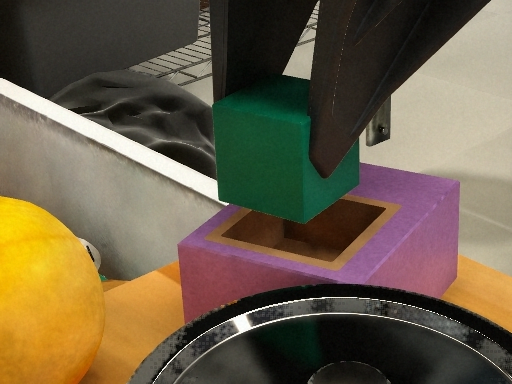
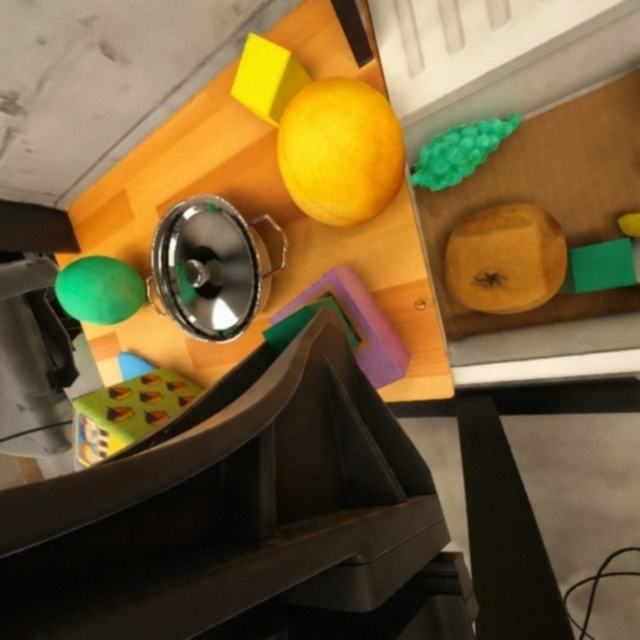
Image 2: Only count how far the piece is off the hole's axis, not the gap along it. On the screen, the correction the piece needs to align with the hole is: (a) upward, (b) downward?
(b) downward

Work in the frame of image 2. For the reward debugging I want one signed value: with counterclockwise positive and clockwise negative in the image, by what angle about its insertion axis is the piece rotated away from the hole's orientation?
-5.1°

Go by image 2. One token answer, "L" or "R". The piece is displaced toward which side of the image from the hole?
R
